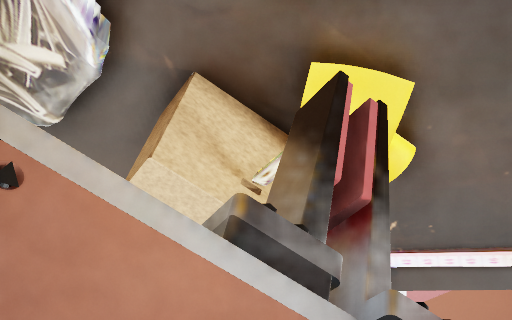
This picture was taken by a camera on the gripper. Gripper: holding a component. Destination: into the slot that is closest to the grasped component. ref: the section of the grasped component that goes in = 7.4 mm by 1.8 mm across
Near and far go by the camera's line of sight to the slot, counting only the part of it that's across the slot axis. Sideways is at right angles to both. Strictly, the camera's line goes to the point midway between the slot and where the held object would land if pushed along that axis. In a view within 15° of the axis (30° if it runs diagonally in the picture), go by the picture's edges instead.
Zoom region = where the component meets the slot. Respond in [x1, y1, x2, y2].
[210, 130, 310, 230]
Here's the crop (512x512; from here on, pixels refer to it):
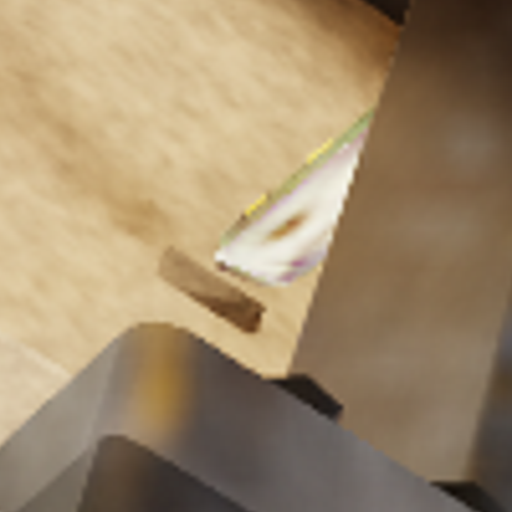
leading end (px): (241, 273)
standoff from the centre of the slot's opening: 3 mm
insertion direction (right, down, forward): [-0.55, 0.52, 0.65]
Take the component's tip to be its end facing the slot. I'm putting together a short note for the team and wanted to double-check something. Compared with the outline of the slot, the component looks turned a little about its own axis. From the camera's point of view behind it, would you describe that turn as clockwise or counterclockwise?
Counterclockwise
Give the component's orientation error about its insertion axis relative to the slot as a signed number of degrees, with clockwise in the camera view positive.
-13°
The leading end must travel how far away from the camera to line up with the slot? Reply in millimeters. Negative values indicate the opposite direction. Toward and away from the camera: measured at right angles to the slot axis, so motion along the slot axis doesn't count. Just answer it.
0
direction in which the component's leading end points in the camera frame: [-0.53, 0.46, 0.71]
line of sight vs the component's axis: 43°
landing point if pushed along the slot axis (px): (217, 295)
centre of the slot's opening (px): (210, 291)
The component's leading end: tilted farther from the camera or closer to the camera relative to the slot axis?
farther
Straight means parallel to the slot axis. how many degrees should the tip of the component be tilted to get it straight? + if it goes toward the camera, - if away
+4°
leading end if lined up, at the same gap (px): (234, 269)
